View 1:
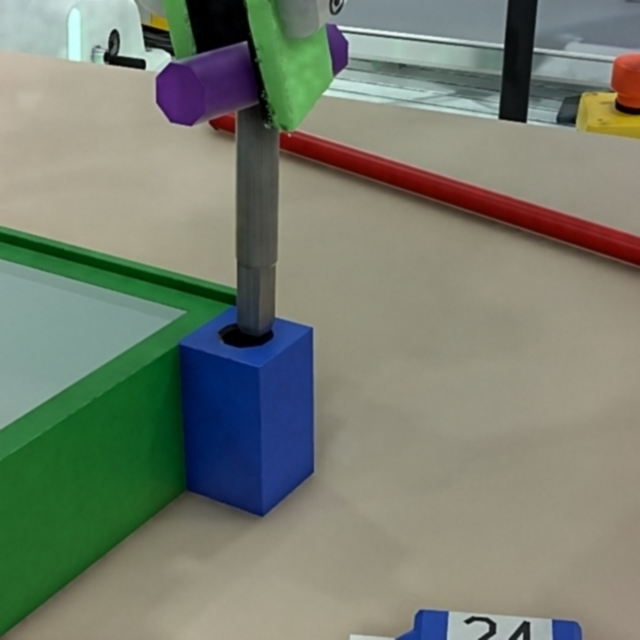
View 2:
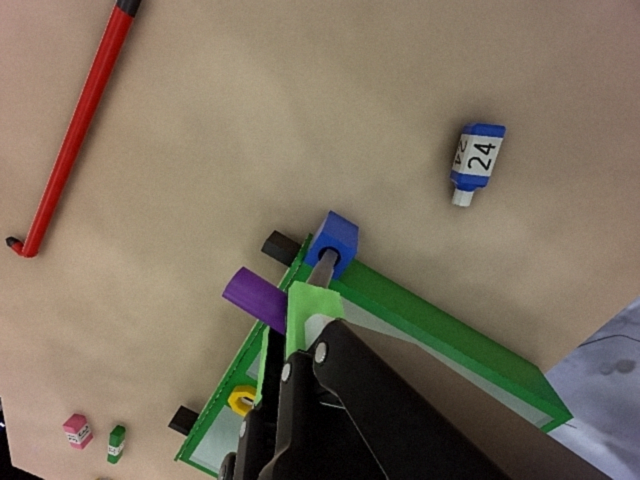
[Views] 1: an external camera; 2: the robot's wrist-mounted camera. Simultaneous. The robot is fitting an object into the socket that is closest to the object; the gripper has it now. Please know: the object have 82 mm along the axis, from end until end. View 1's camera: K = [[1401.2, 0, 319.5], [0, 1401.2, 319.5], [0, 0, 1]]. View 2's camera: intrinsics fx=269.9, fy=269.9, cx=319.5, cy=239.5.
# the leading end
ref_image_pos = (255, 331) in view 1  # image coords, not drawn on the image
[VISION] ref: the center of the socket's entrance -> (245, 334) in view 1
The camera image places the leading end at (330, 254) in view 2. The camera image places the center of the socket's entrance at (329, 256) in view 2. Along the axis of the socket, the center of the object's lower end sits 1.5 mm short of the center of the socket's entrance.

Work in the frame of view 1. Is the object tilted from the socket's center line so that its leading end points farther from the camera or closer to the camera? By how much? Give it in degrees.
3.9° closer

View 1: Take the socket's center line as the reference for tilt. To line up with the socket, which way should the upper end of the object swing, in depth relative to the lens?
Toward the lens

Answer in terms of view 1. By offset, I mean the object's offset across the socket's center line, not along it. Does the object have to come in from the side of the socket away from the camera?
No

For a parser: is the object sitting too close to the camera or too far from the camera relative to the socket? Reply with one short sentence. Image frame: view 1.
It is too close to the camera.

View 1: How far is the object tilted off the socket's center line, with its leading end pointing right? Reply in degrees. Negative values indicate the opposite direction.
-1.9
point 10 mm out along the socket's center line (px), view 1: (244, 302)
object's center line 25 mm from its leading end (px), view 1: (256, 247)
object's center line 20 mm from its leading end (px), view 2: (324, 267)
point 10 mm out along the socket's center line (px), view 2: (327, 263)
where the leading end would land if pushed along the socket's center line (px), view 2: (331, 253)
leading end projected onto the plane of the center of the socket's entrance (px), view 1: (255, 336)
